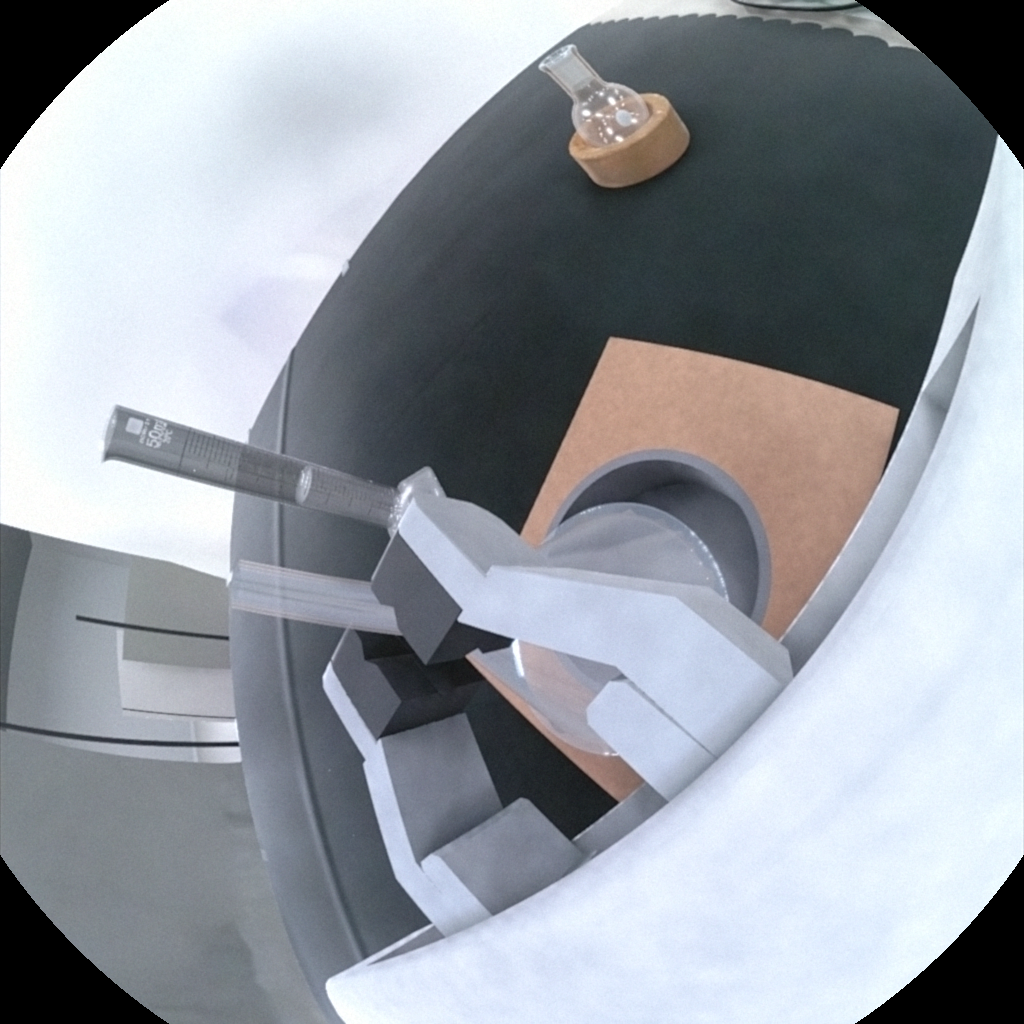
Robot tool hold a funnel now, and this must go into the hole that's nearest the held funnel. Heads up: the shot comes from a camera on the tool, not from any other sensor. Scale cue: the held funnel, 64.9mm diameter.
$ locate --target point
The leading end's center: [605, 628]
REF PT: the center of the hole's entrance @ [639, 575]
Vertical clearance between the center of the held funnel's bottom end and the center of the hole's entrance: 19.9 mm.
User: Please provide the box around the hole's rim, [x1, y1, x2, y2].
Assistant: [544, 460, 759, 695]
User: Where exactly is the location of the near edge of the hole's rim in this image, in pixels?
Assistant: [759, 578]
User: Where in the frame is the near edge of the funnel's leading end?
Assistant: [730, 641]
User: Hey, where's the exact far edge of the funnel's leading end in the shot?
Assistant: [511, 614]
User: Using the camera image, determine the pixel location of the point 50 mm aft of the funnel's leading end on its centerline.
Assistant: [446, 617]
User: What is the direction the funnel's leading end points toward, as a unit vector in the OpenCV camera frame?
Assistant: [0.68, 0.24, 0.69]
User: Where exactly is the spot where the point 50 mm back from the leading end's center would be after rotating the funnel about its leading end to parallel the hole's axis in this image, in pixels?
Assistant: [449, 628]
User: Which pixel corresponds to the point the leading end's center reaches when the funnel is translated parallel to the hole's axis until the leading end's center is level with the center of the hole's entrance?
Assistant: [638, 627]
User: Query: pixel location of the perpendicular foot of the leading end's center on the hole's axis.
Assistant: [607, 568]
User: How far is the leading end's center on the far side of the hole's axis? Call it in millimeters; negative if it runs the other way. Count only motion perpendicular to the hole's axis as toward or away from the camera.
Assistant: -1.0
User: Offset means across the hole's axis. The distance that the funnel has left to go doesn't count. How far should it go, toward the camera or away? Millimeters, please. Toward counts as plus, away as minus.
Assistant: -1.0 mm
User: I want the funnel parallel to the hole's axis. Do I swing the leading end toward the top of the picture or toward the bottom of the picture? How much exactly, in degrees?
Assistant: Up, 2 degrees
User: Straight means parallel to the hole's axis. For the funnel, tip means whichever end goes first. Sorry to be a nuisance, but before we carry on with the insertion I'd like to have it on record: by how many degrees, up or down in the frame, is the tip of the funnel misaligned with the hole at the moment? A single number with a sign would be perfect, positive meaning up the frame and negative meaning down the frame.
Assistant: -2°
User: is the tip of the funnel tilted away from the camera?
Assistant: no
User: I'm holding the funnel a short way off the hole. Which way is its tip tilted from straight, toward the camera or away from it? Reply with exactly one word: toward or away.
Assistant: toward
